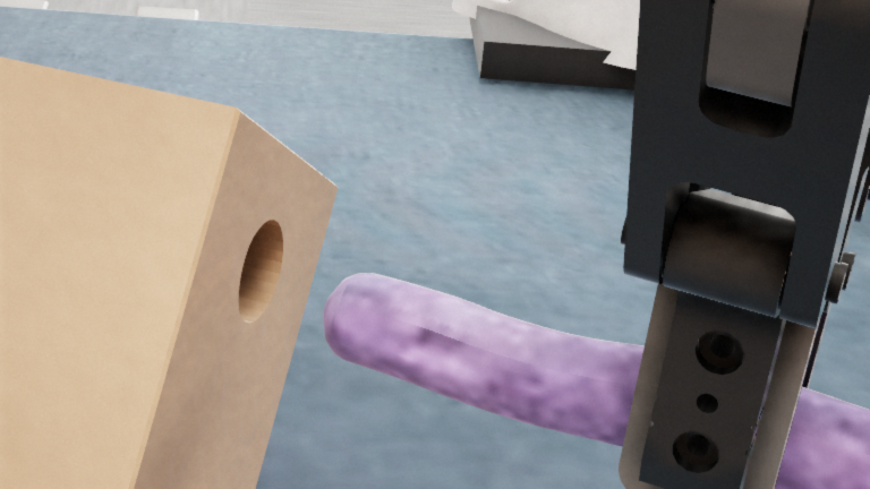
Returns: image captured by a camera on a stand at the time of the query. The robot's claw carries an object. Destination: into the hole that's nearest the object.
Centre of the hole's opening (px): [261, 271]
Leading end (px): [329, 306]
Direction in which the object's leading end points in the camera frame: [-0.91, -0.28, 0.29]
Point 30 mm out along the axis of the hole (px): [435, 313]
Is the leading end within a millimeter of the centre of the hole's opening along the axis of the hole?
No
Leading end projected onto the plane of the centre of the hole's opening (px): [255, 288]
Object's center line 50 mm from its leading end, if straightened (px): [633, 380]
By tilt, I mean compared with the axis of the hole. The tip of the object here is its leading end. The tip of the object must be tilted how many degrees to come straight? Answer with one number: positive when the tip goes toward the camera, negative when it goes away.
+1.9°
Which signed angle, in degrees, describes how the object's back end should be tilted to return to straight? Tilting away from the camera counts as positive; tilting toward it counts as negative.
+1.9°
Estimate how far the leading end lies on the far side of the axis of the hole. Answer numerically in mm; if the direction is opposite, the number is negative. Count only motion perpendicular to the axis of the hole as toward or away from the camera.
-1
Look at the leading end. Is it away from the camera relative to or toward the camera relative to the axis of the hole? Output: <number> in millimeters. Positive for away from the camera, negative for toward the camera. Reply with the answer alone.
-1
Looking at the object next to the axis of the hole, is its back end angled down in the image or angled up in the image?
Down
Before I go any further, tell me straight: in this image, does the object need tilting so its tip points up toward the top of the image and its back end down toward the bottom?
No
